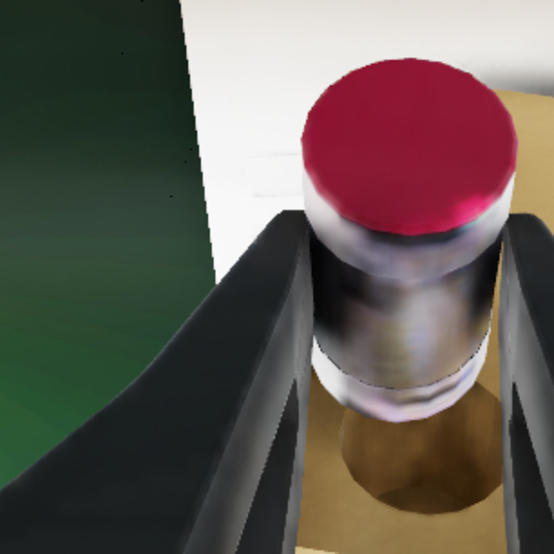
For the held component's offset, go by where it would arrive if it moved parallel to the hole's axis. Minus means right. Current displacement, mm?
4.1 mm

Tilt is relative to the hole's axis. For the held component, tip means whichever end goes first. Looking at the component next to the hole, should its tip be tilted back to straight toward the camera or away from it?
Its tip should be tilted back toward the camera.

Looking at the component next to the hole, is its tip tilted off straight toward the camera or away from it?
Its tip is tilted off away from the camera.

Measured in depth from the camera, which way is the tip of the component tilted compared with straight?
Away from the camera
